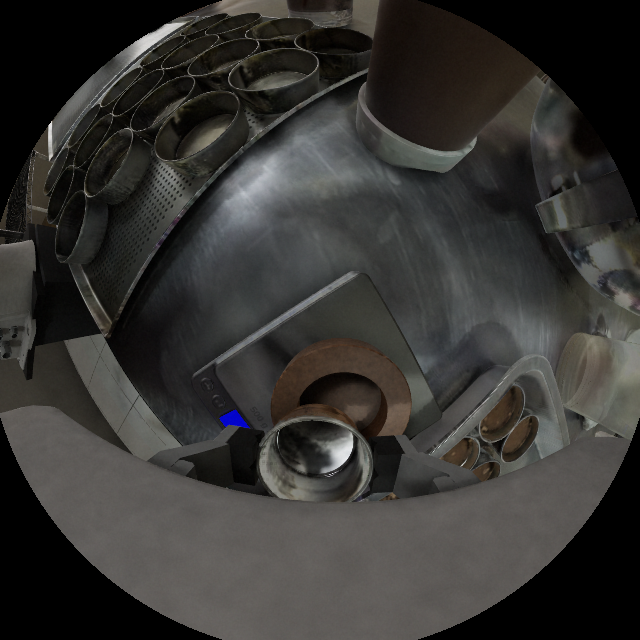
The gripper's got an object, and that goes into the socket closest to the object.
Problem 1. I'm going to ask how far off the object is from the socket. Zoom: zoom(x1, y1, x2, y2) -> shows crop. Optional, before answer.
zoom(190, 300, 420, 530)
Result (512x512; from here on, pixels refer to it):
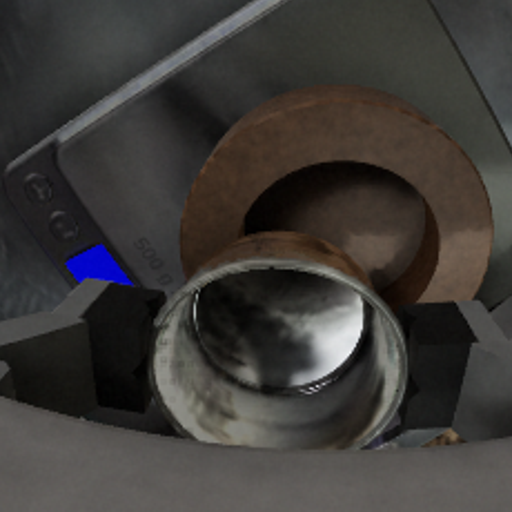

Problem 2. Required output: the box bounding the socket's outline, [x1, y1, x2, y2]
[236, 161, 439, 336]

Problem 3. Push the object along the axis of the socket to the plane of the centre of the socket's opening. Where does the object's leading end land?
[282, 296]

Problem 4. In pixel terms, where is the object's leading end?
[280, 318]

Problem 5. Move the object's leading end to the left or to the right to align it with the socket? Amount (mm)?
12.1 mm right

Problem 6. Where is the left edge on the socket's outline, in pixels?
[236, 257]

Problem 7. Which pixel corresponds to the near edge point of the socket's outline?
[339, 160]

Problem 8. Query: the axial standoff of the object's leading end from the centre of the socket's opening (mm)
8.5

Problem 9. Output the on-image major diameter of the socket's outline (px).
204

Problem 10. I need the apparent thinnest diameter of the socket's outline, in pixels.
174

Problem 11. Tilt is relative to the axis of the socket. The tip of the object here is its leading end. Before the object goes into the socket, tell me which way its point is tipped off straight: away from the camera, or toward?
Away

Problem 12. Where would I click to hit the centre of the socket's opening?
[339, 256]

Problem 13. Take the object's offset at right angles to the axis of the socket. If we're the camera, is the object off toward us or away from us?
away from us

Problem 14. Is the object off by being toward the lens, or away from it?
Away from the lens, 9.8 mm.
